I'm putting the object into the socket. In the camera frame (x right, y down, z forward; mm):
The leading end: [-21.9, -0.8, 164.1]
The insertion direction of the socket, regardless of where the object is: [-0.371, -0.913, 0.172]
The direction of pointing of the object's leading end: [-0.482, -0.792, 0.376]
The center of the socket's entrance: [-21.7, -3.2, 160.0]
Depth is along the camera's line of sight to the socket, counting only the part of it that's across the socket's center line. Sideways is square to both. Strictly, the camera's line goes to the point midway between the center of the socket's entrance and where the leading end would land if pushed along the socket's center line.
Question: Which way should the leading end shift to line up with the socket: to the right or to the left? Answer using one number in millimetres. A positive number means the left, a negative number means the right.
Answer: -0.5
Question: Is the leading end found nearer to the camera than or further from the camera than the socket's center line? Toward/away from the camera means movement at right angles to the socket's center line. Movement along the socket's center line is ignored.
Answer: further
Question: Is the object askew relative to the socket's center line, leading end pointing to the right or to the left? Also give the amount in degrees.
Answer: left, 7°
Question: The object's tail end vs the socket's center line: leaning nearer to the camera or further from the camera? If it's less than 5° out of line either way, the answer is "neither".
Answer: nearer
